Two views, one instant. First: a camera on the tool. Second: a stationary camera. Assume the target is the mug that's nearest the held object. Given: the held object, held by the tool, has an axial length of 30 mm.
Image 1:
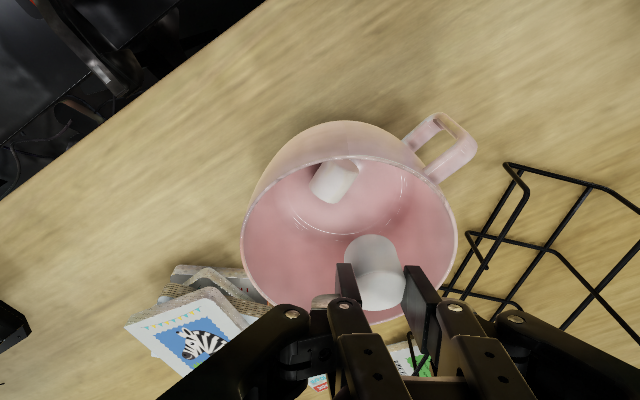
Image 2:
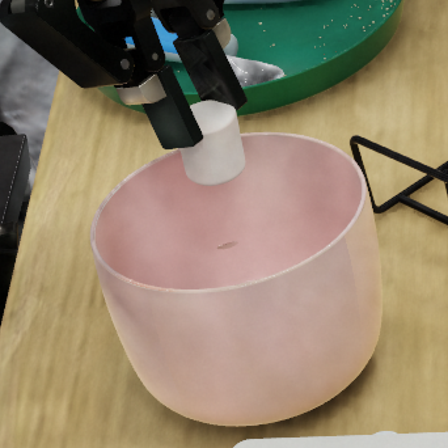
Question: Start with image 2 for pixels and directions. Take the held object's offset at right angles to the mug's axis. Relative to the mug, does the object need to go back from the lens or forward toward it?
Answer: Forward toward the lens, 15.4 mm.

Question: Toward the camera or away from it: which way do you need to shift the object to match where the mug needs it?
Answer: Toward

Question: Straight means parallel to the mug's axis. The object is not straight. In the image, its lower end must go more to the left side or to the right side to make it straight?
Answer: right

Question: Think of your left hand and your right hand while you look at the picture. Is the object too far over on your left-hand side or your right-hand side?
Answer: It's too far over on the left-hand side.

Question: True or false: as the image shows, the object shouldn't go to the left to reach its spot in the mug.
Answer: True

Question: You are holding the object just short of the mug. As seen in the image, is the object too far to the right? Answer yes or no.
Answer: No
